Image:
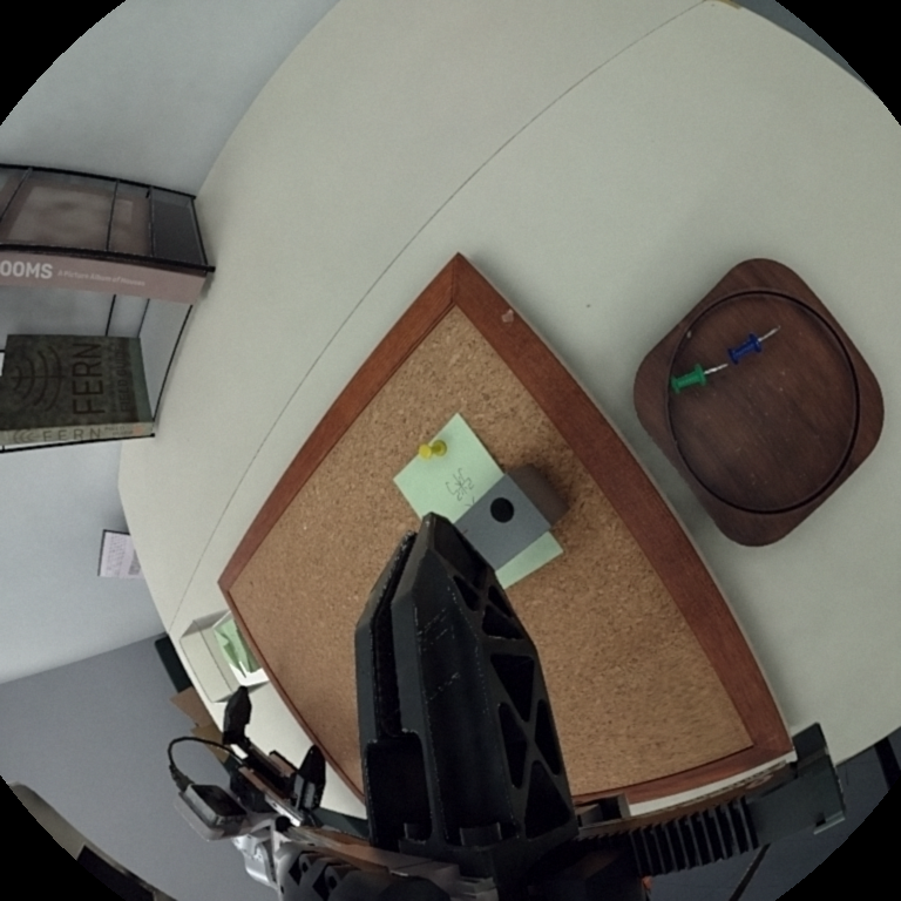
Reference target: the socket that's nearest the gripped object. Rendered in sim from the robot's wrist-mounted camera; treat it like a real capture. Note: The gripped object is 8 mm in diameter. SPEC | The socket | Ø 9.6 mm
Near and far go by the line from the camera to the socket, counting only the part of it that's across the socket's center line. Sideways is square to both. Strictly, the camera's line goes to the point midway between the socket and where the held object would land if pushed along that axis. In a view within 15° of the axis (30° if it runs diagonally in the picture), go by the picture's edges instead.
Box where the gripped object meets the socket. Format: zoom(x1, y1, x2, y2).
zoom(430, 450, 550, 570)
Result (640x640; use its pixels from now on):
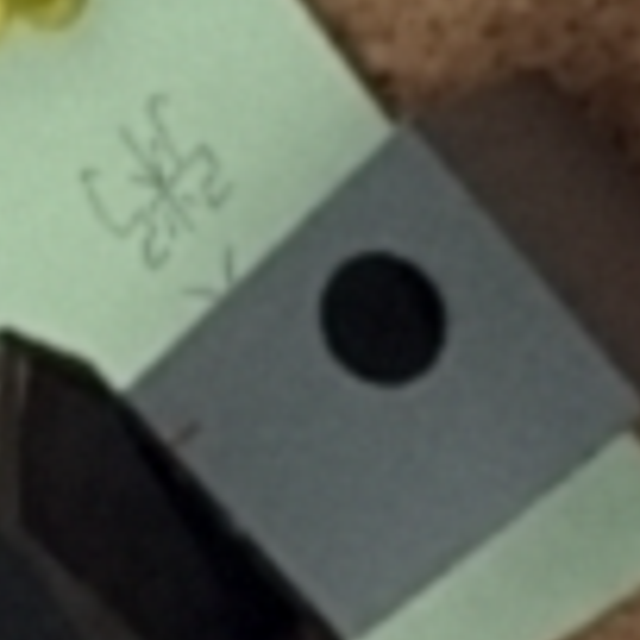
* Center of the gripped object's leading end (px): x=202, y=424
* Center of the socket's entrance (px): x=382, y=319
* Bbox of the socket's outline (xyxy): [317, 250, 448, 387]
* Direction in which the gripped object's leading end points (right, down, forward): [0.52, -0.12, 0.84]
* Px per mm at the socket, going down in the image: 14.8
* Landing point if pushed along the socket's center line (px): x=407, y=304
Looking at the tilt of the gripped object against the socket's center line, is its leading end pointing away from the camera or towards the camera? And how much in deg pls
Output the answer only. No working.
Towards, 1°
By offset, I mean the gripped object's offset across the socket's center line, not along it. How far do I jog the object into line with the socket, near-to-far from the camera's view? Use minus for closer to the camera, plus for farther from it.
+2.2 mm
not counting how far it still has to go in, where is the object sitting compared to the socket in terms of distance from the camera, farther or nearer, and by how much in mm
nearer, 2.2 mm
